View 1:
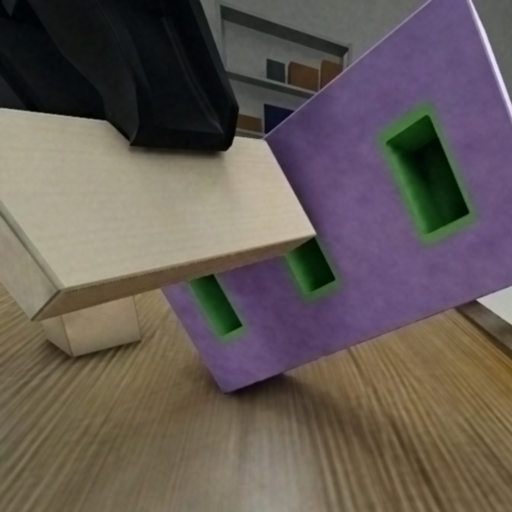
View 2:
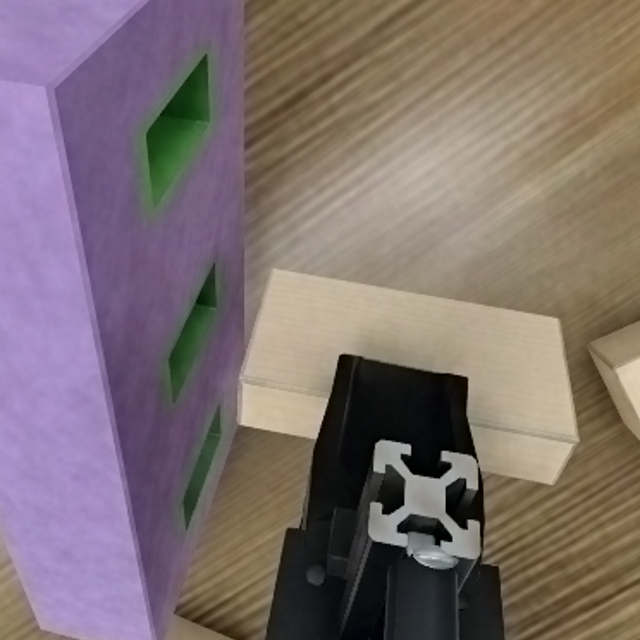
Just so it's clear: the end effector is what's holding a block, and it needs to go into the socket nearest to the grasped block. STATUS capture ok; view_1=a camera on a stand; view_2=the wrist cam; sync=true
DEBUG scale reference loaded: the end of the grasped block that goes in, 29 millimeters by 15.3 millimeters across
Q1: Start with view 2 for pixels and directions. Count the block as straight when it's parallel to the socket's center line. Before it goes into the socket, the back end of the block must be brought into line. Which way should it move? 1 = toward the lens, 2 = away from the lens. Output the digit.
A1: 1
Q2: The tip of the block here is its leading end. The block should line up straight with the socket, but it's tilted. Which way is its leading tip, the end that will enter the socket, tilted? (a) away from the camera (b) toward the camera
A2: b
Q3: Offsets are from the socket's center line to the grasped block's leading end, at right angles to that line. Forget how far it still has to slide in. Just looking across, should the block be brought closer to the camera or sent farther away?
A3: farther away
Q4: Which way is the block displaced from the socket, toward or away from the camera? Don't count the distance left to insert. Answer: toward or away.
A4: toward
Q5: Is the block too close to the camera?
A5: Yes.
